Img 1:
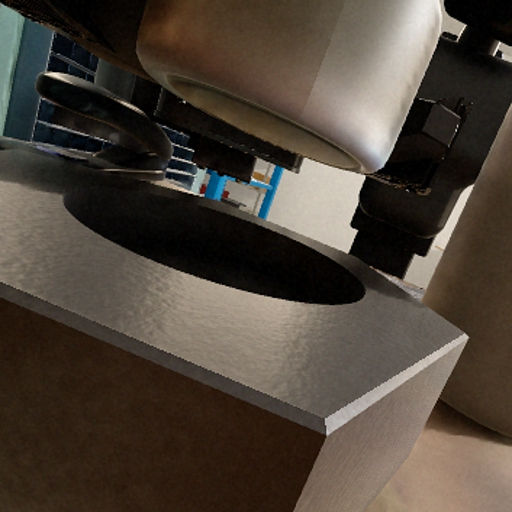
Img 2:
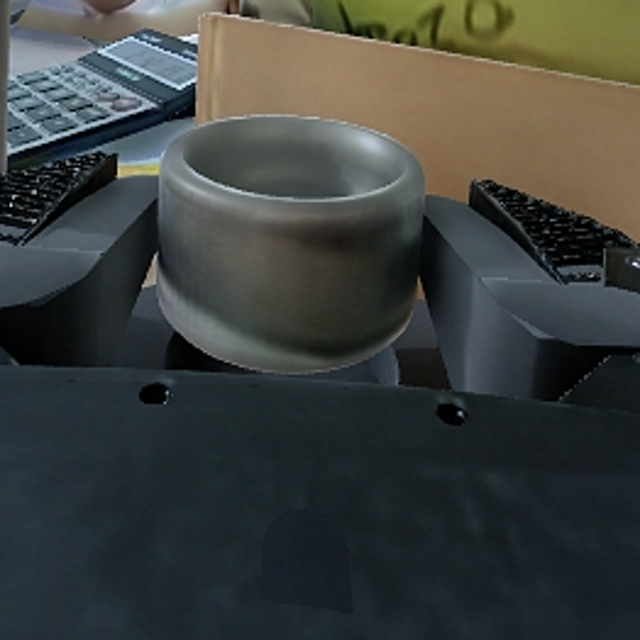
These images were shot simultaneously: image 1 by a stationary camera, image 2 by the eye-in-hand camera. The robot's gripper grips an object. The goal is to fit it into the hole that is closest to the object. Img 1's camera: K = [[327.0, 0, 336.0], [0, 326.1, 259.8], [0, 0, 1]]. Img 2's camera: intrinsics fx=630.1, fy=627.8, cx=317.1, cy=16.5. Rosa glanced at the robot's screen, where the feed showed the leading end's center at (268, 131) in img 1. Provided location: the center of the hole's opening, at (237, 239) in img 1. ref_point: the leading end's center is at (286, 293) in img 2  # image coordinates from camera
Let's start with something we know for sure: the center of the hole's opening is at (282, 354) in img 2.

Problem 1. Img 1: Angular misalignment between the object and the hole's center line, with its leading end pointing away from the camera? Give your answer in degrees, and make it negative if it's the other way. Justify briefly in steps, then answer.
If it were straight, the object would be seen about 96° from end-on
It's seen about 97° from end-on
Its upper end leans 97 - 96 = 1° away from the camera, so its leading end points toward the camera
Answer: -1

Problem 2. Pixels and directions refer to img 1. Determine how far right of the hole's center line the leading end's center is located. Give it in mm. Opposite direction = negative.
-1.5

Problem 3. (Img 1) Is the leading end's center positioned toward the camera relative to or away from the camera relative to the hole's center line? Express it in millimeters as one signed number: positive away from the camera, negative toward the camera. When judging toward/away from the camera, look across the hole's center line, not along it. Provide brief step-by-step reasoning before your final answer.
Img 1: leading end at (268, 131), hole at (237, 239)
Img 2: leading end at (286, 293), hole at (282, 354)
Let g be the gap along the axis, d the offset away from img 1's camera, and s the offset to the right in img 1
s ≈ -1.5 mm
In img 1 it looks 28.8 mm out along the axis: 0.98 g + 0.21 d = 28.8
In img 2 it looks 13.2 mm out along the axis: 0.82 g - 0.57 d + 0.07 s = 13.2
Solving: g = 26.3 mm, d = 14.5 mm
Answer: 14.5
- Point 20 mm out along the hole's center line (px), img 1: (267, 155)
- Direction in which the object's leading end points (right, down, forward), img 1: [-0.37, 0.92, 0.15]
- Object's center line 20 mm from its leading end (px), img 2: (291, 216)
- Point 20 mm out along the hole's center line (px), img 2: (288, 285)
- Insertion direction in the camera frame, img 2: [-0.08, 0.99, 0.11]
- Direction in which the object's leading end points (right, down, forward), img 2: [-0.07, 0.99, 0.13]
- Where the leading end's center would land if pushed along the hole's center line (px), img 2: (278, 392)
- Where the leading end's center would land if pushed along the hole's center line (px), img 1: (235, 226)
